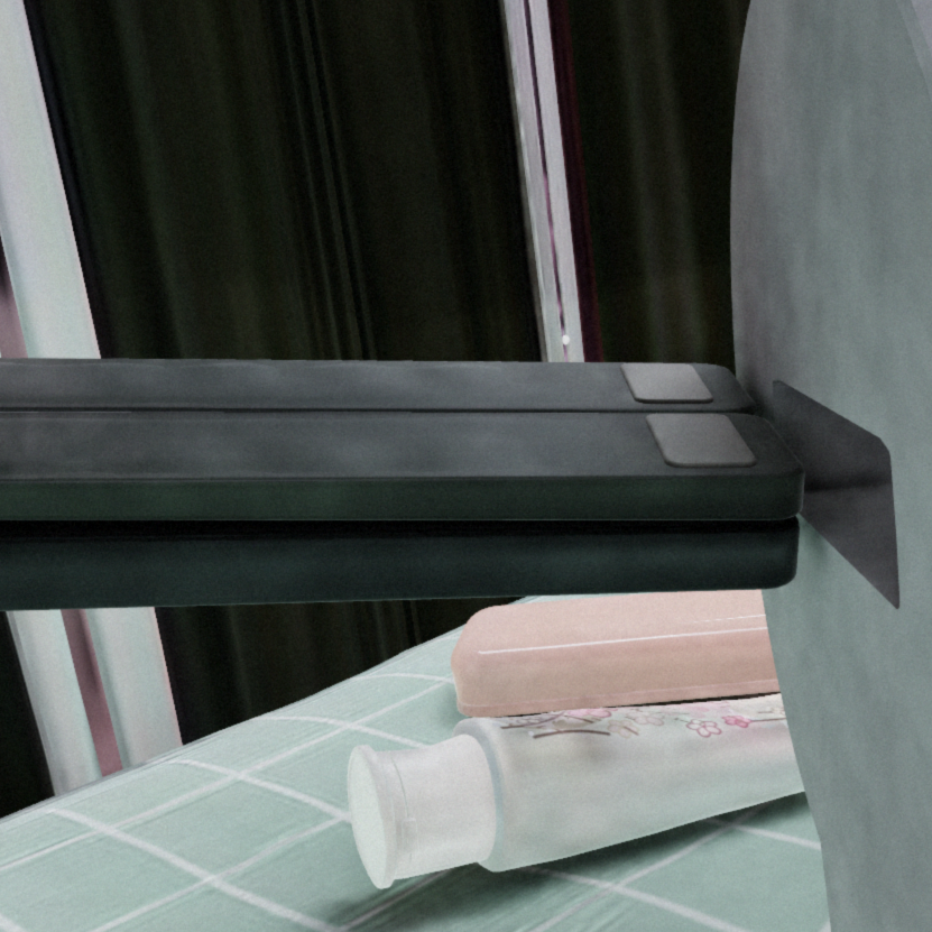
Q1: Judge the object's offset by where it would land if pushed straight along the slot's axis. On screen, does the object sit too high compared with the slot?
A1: Yes

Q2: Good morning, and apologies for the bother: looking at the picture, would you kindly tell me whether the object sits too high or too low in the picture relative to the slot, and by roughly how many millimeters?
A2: Too high, by 2.7 mm

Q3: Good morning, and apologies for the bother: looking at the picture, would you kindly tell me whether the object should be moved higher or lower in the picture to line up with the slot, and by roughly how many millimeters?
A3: Lower, by 2.7 mm

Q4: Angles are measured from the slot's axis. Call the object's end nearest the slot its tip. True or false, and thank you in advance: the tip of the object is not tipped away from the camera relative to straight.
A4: False

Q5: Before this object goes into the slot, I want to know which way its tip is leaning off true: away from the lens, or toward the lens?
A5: Away from the lens

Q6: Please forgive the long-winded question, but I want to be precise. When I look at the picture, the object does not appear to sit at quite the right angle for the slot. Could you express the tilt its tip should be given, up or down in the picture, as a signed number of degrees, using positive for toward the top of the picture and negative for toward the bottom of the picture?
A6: +6°

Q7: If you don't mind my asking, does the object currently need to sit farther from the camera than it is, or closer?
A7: closer

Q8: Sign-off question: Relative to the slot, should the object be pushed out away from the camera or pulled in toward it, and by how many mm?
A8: In toward the camera, 30.0 mm
